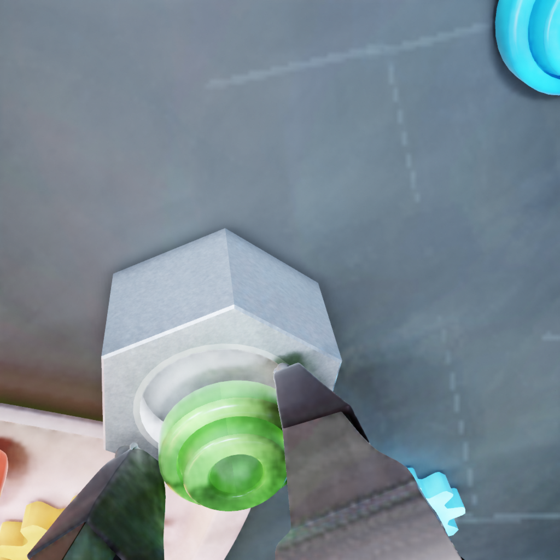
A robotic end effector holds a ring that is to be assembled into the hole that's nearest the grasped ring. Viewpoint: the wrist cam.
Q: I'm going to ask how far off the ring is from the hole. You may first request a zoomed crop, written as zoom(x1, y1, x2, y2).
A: zoom(70, 230, 350, 510)
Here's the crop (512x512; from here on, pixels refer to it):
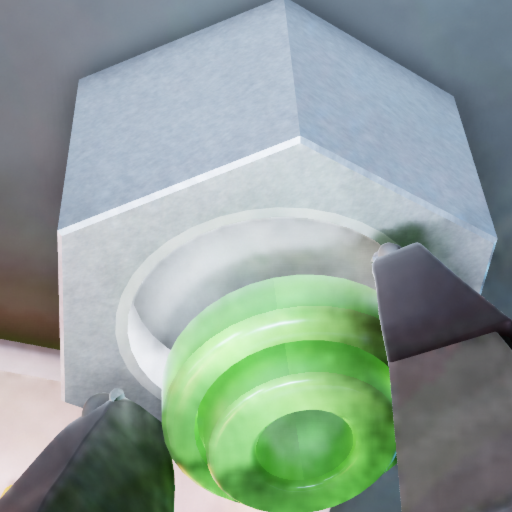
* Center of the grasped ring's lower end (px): [293, 373]
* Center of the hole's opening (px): [274, 324]
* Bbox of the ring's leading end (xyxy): [162, 269, 422, 466]
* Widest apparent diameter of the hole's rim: 291 px
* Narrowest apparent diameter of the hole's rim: 197 px
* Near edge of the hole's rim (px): [264, 217]
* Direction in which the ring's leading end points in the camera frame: [-0.18, -0.50, 0.85]
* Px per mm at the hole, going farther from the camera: 5.1
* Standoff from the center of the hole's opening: 5 mm
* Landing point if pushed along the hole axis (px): [290, 343]
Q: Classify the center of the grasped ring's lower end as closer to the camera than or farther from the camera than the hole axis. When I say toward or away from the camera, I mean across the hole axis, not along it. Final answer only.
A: Farther
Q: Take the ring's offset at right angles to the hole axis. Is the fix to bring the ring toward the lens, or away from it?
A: Toward the lens, 4 mm.
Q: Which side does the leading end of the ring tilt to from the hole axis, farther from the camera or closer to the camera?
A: Farther
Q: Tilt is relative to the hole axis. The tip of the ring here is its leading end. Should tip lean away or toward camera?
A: toward
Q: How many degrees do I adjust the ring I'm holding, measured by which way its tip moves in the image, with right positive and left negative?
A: 2°
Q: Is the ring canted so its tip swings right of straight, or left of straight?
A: Left
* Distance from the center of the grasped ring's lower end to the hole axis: 4 mm
